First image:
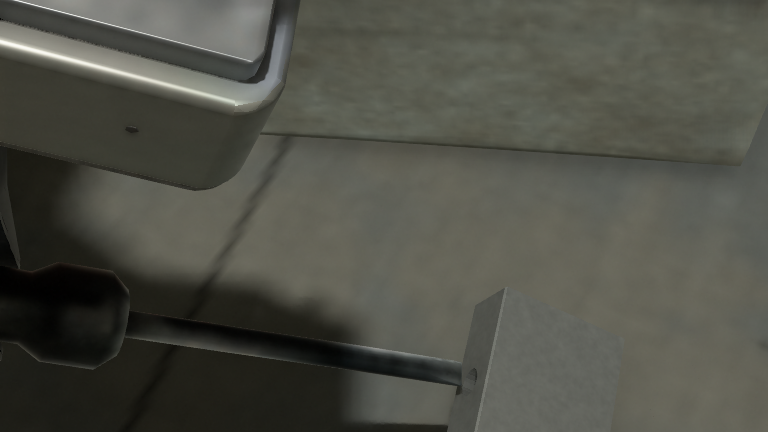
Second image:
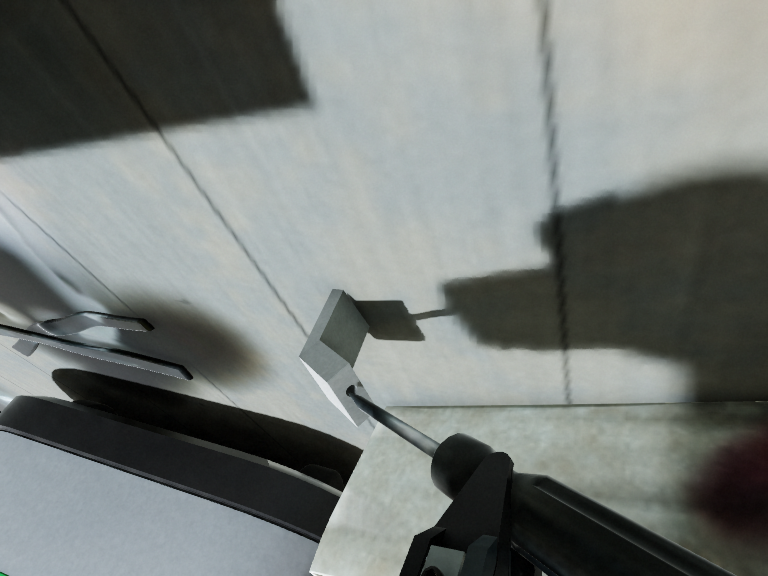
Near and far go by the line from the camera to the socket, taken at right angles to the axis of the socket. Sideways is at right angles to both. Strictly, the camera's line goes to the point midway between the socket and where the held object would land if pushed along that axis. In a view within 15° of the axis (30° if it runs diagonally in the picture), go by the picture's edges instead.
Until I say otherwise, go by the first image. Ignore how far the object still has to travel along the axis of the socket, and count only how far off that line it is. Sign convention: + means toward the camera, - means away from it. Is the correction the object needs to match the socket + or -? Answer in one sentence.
The correction is -.
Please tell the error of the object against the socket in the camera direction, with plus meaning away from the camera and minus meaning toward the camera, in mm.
-2.0 mm
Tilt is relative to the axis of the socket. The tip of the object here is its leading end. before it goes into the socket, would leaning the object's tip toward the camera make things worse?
no
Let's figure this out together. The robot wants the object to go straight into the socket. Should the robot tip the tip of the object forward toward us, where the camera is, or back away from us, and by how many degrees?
Forward toward us, 2.7 degrees.
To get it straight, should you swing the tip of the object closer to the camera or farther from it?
closer
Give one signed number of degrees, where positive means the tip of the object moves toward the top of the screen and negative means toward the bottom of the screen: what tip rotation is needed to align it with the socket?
-11.8
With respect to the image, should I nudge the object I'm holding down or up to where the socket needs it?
down
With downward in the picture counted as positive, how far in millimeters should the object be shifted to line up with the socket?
+0.9 mm
